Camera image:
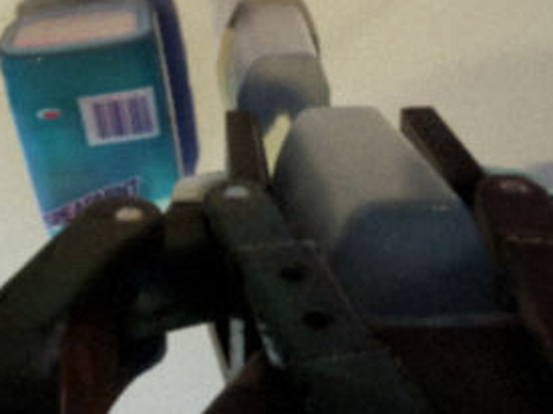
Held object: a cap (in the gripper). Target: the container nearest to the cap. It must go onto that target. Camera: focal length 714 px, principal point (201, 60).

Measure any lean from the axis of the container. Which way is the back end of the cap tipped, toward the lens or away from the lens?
Toward the lens
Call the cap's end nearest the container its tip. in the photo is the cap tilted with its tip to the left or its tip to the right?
left
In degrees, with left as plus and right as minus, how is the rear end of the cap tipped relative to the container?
-4.7°
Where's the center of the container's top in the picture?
(283, 123)
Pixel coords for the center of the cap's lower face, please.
(336, 209)
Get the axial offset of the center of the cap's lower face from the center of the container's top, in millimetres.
33 mm
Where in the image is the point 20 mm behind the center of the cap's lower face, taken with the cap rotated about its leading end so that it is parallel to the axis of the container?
(359, 283)
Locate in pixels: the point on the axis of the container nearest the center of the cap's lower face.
(306, 215)
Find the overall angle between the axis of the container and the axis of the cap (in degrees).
15.6°
